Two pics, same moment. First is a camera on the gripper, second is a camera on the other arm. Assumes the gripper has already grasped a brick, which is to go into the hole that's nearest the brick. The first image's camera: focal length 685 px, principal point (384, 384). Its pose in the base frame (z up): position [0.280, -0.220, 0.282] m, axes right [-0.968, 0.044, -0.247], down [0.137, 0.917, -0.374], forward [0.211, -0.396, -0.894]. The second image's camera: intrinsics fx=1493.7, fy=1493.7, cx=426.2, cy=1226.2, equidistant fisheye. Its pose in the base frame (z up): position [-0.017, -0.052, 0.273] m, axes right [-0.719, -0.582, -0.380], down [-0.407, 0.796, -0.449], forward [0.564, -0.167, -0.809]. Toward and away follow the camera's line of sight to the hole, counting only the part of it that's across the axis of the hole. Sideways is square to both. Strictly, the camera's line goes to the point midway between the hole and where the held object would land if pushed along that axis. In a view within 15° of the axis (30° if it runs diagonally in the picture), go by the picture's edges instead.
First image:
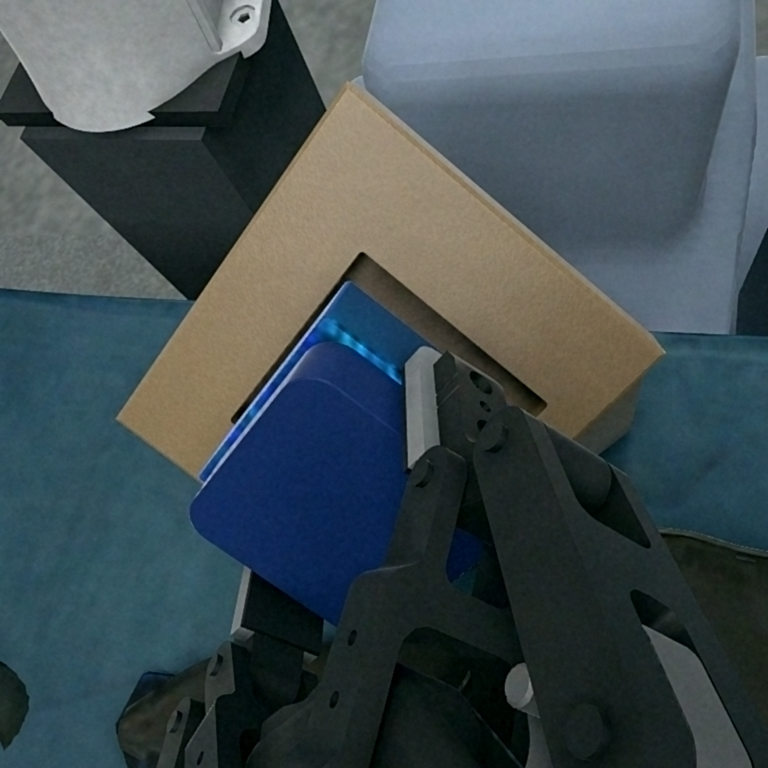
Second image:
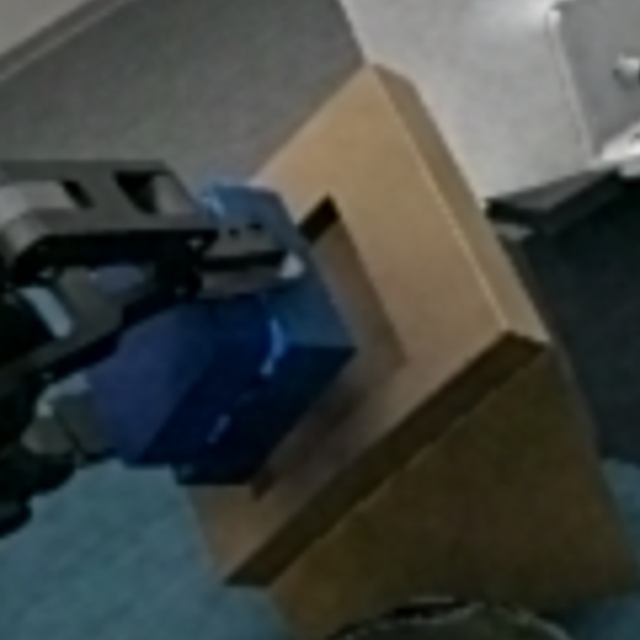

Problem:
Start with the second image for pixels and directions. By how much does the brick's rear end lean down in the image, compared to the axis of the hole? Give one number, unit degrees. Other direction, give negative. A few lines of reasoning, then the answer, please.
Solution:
Leading end at (261, 338)
30 mm back along its center line: (172, 333)
If it were straight, that would be at (178, 319)
The difference has a component of 15.7 px down in the image
At about 3.54 px/mm, that's 15.7 / 3.54 = 4.4 mm
Its rear end leans asin(4.4 / 30) = 8° that way, so its leading end points up in the image
Answer: 8
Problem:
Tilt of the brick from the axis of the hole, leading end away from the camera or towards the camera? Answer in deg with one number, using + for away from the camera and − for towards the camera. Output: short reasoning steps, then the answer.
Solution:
If it were straight, the brick would be seen about 51° from end-on
It's seen about 54° from end-on
Its rear end leans 54 - 51 = 3° away from the camera, so its leading end points towards the camera
Answer: -3
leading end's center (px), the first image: (375, 428)
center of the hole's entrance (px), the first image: (382, 412)
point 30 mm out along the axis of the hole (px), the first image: (364, 458)
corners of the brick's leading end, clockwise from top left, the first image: (348, 277), (538, 425), (397, 549), (230, 430)
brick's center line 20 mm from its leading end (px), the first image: (359, 470)
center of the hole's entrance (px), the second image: (291, 345)
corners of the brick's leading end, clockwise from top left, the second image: (278, 188), (361, 350), (246, 487), (176, 330)
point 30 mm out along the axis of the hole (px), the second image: (211, 326)
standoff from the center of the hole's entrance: 11.4 mm
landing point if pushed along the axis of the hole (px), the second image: (291, 345)
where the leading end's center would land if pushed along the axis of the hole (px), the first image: (382, 412)
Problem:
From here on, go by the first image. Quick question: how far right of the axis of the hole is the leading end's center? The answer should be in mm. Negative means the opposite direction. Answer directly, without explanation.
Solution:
-0.1
